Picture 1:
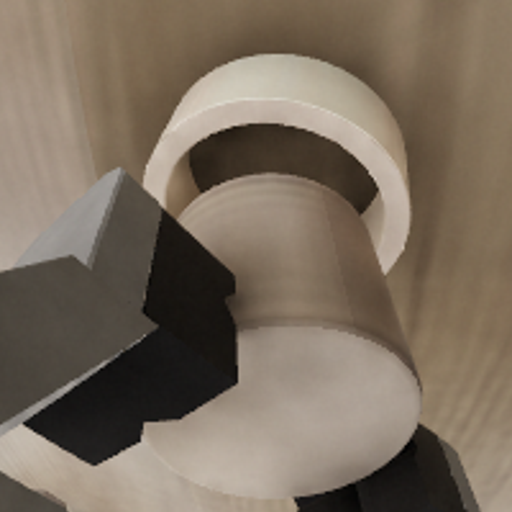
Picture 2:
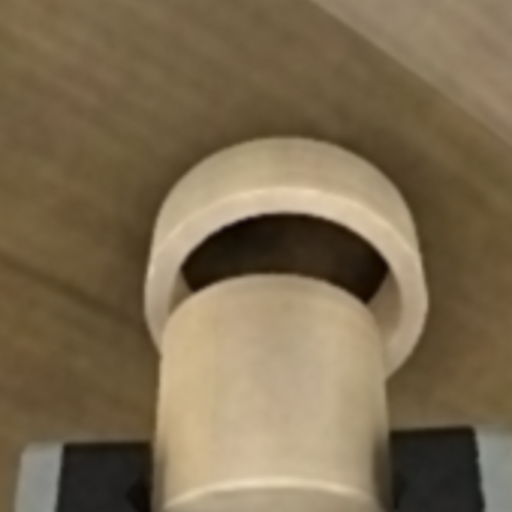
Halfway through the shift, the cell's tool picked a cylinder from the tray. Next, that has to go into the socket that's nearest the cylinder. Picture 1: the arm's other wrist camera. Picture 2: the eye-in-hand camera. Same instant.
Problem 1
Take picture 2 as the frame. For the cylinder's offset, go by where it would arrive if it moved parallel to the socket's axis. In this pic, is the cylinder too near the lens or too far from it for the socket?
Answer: Too near
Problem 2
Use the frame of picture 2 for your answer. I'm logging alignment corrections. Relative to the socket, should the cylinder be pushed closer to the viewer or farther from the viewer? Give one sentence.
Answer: It should be pushed farther from the viewer.
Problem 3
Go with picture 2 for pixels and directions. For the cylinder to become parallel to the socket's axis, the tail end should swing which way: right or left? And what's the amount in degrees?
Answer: 1° left
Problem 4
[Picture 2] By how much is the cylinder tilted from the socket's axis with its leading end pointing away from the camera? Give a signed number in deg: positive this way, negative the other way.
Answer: -13
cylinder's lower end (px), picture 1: (269, 264)
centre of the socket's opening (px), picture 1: (272, 220)
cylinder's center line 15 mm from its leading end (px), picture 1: (274, 337)
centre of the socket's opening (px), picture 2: (285, 311)
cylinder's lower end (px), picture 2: (271, 340)
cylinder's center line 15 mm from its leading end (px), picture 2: (272, 437)
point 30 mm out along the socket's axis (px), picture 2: (285, 473)
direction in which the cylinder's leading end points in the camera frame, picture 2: [0.00, -0.84, 0.54]
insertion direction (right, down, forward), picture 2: [0.02, -0.69, 0.72]
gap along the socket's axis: 7 mm
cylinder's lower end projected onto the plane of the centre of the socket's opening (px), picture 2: (271, 306)
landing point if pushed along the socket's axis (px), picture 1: (275, 230)
